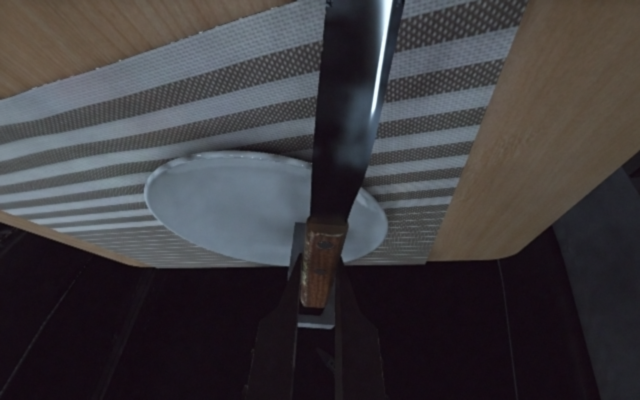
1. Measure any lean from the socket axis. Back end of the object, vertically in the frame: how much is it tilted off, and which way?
6°, up

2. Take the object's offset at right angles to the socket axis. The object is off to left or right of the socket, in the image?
Right

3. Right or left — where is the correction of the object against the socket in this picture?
Left

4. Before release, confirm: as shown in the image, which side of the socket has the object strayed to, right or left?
Right
